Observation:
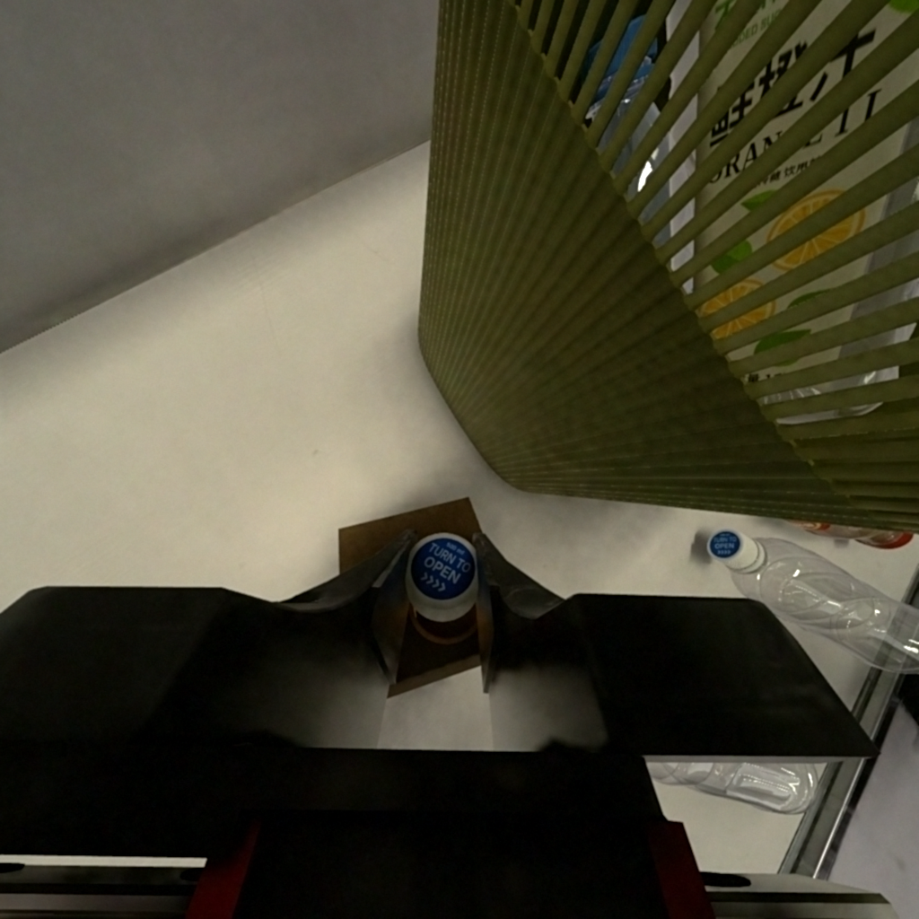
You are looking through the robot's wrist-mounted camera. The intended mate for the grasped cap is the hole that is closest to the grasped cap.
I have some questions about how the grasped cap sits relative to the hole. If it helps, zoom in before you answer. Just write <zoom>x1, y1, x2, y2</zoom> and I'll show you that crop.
<zoom>360, 540, 500, 680</zoom>
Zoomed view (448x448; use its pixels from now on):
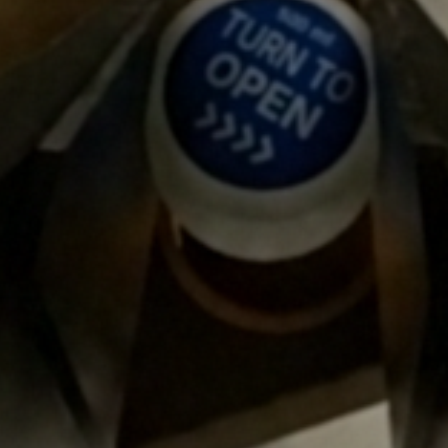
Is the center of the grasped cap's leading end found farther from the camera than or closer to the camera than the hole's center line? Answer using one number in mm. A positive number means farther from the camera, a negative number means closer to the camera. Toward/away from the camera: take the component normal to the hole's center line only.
0
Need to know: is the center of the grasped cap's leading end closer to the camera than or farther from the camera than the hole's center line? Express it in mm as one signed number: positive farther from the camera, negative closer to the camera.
0
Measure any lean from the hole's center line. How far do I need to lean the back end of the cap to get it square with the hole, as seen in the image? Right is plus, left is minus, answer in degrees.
-3°
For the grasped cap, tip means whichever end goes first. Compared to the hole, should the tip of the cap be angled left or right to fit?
Right.
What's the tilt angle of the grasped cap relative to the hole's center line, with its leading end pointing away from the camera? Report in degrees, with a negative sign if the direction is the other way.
1
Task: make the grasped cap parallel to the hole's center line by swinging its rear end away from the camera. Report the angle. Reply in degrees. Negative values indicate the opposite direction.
1
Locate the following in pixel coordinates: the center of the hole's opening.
(280, 190)
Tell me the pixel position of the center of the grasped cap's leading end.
(267, 133)
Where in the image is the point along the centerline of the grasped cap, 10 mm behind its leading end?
(267, 101)
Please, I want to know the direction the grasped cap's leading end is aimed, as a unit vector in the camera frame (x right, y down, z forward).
[-0.03, 0.69, 0.72]
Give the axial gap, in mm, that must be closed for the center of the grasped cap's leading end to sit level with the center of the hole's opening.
22 mm
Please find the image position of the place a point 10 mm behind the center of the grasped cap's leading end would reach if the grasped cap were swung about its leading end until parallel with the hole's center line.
(263, 101)
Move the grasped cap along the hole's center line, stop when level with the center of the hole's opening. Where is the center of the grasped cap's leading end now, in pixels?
(276, 193)
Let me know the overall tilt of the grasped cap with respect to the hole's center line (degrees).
3
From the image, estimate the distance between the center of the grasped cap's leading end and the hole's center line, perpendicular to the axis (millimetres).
1
